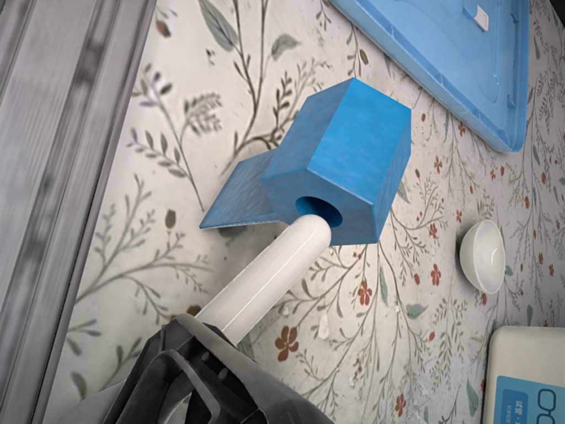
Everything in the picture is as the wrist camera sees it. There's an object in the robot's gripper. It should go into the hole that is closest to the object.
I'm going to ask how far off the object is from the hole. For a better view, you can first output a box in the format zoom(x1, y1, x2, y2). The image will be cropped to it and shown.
zoom(130, 154, 400, 424)
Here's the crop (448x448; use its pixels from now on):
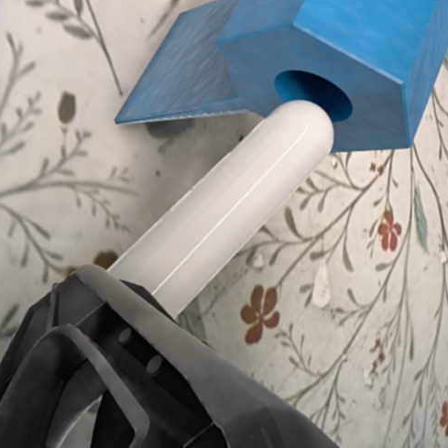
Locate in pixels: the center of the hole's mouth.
(312, 96)
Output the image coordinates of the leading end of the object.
(322, 110)
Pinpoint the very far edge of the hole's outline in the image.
(304, 114)
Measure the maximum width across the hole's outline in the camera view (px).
84
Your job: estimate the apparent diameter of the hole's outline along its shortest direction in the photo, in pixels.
41
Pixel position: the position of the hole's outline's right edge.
(351, 114)
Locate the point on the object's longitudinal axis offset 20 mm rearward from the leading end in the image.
(248, 185)
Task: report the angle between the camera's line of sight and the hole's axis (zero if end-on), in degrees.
61
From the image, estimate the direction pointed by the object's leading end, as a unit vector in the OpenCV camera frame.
[0.70, -0.68, 0.22]
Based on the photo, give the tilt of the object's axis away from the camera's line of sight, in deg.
74
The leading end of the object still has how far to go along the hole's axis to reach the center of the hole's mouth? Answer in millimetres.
6.4 mm
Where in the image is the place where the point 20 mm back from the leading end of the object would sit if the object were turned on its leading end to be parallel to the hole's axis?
(281, 201)
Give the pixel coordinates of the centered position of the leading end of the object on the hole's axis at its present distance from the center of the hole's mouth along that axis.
(301, 121)
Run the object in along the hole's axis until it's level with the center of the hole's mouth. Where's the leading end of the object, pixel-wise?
(334, 84)
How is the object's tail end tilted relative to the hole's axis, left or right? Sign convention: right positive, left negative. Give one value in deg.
-19
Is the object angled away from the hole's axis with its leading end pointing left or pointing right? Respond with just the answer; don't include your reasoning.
right
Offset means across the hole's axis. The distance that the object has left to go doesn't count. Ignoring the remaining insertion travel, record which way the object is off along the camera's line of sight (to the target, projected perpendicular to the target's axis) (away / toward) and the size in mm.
Toward, 7.9 mm
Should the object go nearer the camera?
No
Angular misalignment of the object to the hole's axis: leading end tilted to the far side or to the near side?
near side
